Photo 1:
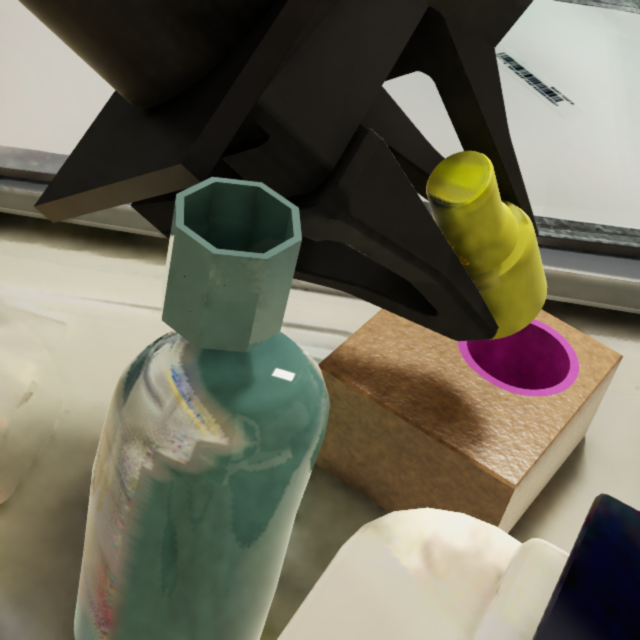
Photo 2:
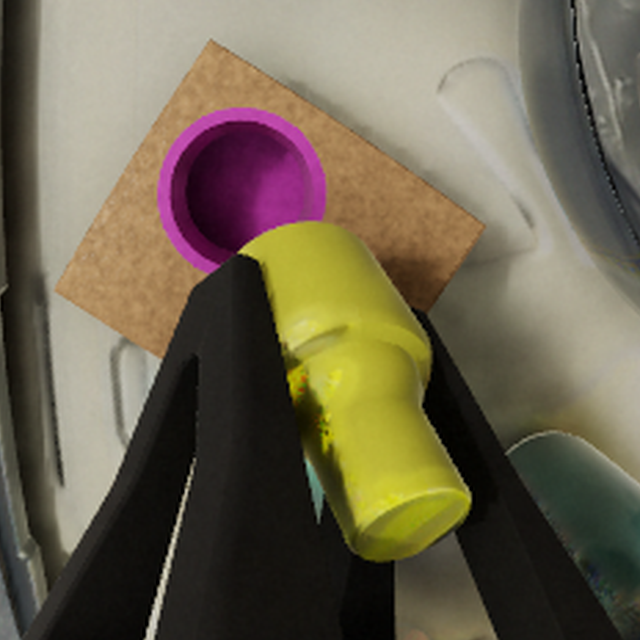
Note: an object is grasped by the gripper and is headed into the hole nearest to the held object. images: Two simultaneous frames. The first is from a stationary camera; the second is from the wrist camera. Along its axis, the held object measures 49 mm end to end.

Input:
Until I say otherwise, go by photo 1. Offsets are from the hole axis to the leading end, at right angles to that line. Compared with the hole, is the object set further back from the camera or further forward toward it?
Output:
Further forward

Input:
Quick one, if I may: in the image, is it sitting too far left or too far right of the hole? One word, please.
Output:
left

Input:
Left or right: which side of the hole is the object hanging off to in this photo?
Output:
left

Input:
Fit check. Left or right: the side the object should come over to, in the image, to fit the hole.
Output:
Right

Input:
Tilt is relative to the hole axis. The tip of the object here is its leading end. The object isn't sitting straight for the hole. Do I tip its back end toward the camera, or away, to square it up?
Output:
Away

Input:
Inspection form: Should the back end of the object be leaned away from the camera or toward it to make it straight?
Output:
The back end should be leaned 23° away from the camera.

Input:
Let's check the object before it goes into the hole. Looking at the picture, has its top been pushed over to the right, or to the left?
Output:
Left

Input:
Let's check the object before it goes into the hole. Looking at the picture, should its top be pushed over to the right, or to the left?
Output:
Right

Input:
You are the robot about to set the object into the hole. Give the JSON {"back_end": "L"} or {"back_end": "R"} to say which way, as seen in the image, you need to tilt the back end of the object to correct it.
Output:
{"back_end": "R"}
